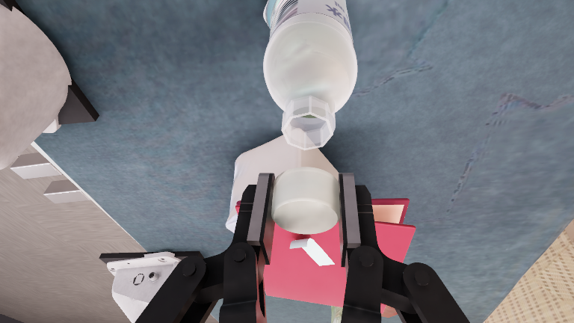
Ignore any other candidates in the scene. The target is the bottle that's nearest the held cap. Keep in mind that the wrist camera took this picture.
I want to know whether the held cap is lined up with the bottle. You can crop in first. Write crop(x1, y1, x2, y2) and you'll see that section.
crop(190, 120, 360, 290)
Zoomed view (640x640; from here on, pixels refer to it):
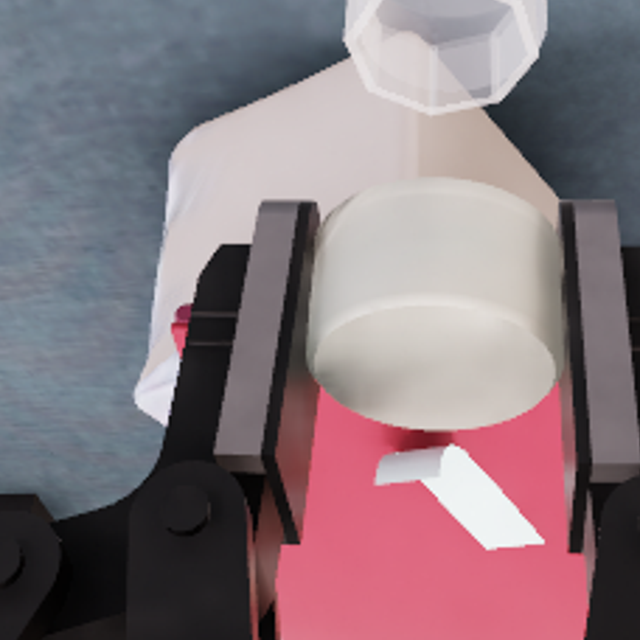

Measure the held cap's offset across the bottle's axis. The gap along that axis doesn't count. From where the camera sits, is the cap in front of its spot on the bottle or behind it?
behind

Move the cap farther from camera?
No

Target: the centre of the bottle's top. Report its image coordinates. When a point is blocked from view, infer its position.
[441, 48]

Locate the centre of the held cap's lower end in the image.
[436, 256]

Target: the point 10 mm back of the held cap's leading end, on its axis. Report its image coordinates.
[435, 322]

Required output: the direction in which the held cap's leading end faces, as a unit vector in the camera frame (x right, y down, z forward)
[0.06, -0.76, 0.65]

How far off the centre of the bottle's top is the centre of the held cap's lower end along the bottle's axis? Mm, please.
26 mm

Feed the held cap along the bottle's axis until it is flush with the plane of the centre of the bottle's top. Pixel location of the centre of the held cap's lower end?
[438, 112]
